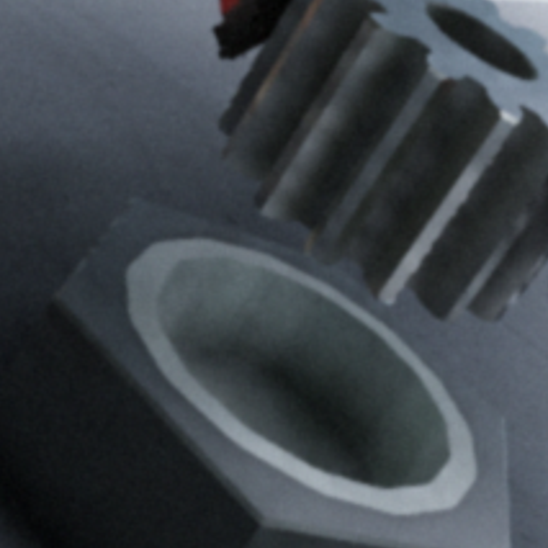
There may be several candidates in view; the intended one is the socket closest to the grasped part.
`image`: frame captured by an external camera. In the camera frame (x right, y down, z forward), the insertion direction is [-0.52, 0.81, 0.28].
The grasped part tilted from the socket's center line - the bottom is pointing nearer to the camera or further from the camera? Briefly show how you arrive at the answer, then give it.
If it were straight, the grasped part would be seen about 71° from end-on
It's seen about 67° from end-on
Its top leans 71 - 67 = 4° nearer to the camera, so its bottom points further from the camera
Final answer: further
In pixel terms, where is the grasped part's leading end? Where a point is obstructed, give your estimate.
(369, 207)
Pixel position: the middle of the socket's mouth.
(306, 364)
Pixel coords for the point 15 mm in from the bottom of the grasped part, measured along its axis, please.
(434, 110)
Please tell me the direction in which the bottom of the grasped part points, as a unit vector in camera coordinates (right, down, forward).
[-0.51, 0.79, 0.34]
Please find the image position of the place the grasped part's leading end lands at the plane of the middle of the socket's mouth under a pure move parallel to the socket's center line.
(277, 347)
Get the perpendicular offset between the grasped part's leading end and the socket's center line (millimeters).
4.4
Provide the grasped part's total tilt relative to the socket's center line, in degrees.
4
